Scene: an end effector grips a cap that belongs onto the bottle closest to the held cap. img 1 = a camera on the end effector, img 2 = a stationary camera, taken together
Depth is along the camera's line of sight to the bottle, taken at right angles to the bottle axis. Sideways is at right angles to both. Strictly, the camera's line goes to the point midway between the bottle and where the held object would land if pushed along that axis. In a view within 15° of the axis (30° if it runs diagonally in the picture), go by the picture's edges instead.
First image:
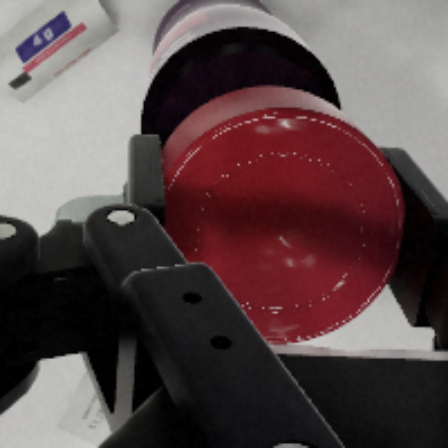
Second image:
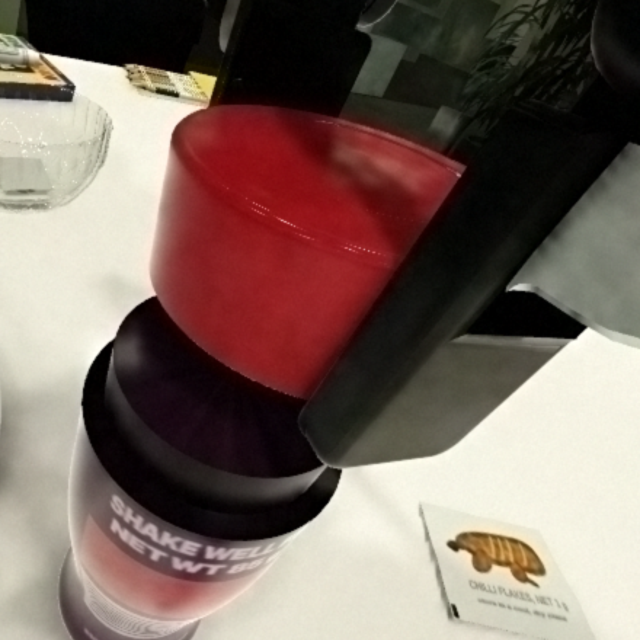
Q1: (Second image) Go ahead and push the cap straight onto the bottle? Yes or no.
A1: No. Tilt the cap's rear end 2.8° right, pivoting on its leading end. Shift the cap 4 mm left and 8 mm to the near side. Then slide it straight on.
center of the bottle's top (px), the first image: [245, 141]
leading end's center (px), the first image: [263, 197]
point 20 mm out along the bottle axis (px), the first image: [254, 171]
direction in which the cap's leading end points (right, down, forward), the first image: [0.00, -0.25, 0.97]
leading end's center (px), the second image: [301, 288]
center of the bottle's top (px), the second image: [236, 365]
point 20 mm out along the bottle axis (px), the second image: [281, 269]
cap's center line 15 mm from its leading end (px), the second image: [340, 201]
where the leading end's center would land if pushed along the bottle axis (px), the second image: [269, 349]
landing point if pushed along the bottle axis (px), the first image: [256, 174]
